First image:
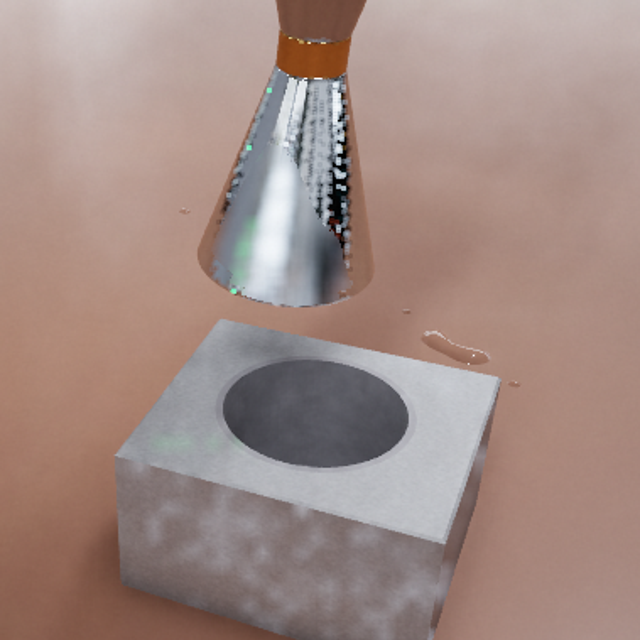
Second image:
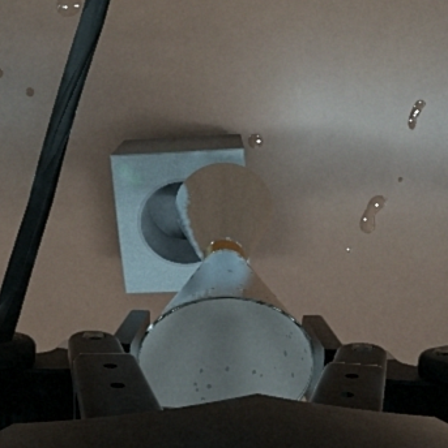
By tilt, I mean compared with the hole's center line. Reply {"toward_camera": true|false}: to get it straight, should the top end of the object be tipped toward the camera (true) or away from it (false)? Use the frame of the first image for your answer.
{"toward_camera": false}
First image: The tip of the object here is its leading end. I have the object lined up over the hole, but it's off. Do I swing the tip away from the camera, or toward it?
Toward the camera.
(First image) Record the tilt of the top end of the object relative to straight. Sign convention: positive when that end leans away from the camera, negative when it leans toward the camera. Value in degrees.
-2°
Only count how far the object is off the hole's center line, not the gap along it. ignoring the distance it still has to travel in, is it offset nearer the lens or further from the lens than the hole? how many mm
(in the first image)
further from the lens, 24.5 mm
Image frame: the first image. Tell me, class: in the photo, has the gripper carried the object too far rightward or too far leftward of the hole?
It has carried it too far leftward.
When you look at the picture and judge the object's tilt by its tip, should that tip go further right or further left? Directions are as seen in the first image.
The tip should go further right.
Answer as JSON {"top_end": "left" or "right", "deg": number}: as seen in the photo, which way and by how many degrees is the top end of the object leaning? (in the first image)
{"top_end": "right", "deg": 4}
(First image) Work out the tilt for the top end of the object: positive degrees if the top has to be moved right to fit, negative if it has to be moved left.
-4°
